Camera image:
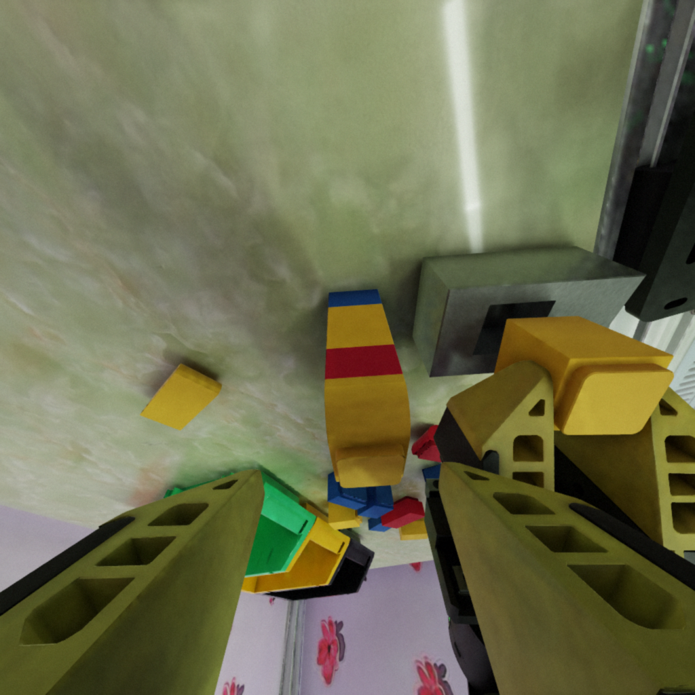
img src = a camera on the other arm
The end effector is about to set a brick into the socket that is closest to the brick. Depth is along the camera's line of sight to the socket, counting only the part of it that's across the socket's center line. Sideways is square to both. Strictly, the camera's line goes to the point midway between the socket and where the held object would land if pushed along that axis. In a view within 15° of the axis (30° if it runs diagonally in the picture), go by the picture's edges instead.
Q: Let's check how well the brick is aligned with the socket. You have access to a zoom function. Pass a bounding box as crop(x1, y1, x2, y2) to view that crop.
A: crop(440, 260, 660, 480)
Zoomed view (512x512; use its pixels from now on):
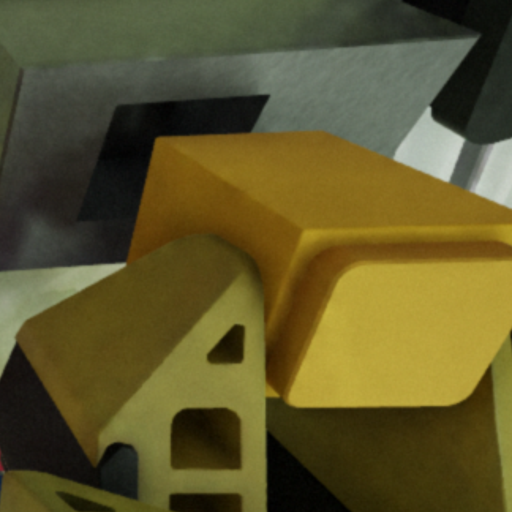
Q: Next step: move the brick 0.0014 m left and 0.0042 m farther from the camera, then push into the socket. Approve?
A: Not yet. That move goes the wrong way. Tilt the brick's tail end 7 degrees left and 12 degrees farther from the camera, pivoting on its leading end. Move the brick 0.0014 m left and 0.0042 m closer to the camera. Then guide it straight in.
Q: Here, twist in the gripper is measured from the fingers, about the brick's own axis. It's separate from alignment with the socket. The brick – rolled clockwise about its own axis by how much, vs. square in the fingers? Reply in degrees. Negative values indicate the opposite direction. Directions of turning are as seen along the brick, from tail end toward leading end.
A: -1
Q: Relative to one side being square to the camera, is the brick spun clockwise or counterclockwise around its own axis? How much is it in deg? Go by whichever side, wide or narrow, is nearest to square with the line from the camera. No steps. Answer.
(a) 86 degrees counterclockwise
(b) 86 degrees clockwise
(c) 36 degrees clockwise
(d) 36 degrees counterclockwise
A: d
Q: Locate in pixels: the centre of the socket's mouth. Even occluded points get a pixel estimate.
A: (165, 162)
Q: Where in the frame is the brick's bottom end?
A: (217, 204)
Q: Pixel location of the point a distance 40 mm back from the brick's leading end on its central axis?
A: (387, 325)
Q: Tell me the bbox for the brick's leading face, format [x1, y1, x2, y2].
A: [124, 129, 323, 270]
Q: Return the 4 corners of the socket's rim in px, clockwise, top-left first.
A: (116, 105), (271, 94), (208, 212), (76, 221)
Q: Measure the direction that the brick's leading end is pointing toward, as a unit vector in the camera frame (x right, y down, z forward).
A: [0.05, -0.44, 0.90]
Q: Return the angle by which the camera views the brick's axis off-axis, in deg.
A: 42 degrees
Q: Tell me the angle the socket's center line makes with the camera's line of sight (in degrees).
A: 49 degrees
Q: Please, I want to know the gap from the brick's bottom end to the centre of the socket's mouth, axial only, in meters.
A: 0.0133 m
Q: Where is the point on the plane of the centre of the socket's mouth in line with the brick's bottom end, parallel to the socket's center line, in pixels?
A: (180, 168)
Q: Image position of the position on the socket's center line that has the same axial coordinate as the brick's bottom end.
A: (201, 199)
